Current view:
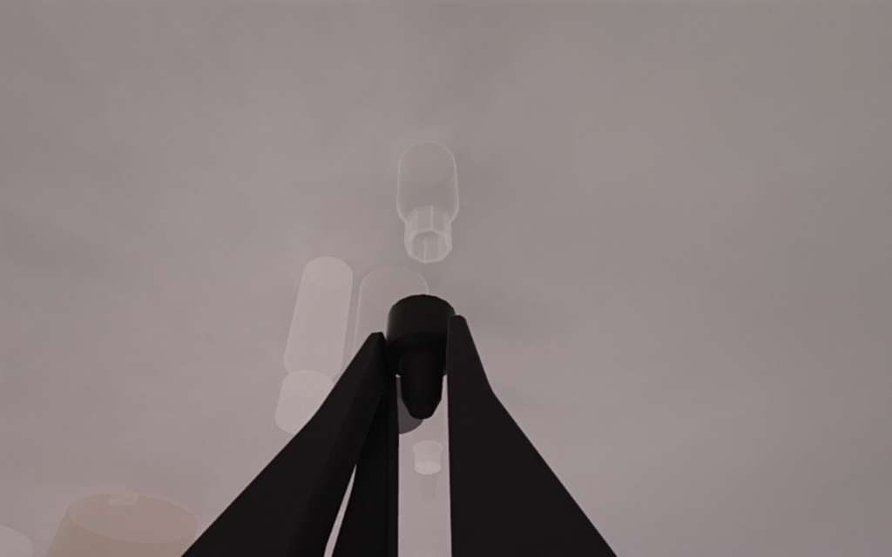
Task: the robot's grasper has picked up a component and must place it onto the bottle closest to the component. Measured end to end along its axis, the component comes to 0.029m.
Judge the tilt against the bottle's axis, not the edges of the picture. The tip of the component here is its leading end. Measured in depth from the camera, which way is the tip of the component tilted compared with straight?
Away from the camera

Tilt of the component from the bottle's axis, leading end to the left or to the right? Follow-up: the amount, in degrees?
right, 1.2 deg

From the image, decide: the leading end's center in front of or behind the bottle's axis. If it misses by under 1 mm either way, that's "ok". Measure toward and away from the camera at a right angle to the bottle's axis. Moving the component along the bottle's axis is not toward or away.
behind

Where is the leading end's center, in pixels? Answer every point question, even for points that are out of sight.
(422, 319)

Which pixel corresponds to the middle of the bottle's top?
(428, 246)

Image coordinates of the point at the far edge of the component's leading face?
(422, 343)

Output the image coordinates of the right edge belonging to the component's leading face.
(457, 319)

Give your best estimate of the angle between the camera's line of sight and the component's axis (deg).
45.3 deg

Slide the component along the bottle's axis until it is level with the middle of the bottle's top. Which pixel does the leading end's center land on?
(422, 258)

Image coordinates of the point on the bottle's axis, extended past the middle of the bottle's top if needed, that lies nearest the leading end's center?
(429, 307)
